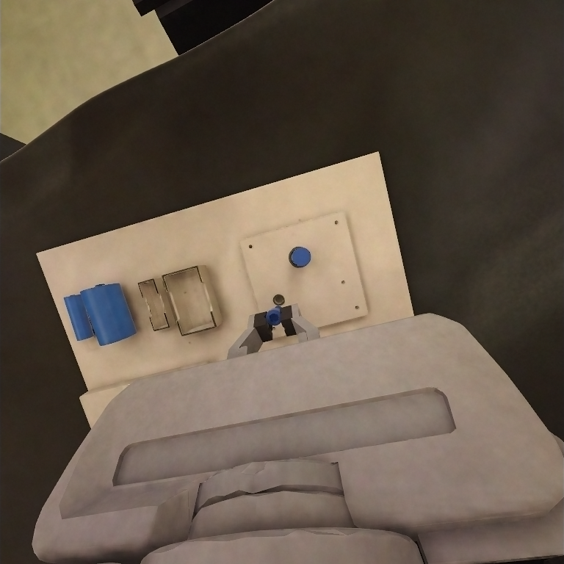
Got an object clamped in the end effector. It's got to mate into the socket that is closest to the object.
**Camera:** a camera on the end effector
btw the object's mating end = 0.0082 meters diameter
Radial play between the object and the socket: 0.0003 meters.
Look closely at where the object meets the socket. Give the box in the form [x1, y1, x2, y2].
[230, 260, 330, 360]
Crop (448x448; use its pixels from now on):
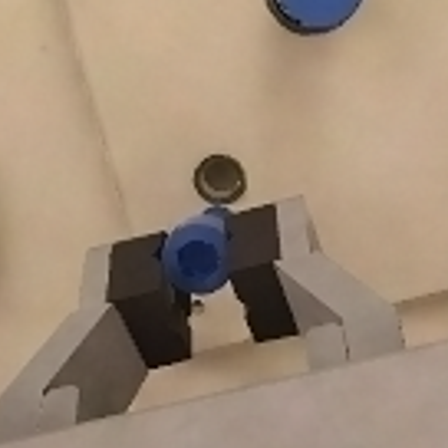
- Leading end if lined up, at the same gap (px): [212, 209]
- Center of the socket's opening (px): [220, 179]

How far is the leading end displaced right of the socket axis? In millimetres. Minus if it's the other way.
1.1
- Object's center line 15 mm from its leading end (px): [207, 242]
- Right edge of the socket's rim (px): [239, 180]
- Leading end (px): [218, 224]

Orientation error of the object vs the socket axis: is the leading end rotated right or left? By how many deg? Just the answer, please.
4.3 deg right

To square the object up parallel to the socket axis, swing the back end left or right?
Right
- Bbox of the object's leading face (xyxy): [197, 204, 238, 245]

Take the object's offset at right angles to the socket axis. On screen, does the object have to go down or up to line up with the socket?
Up
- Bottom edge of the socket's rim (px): [220, 198]
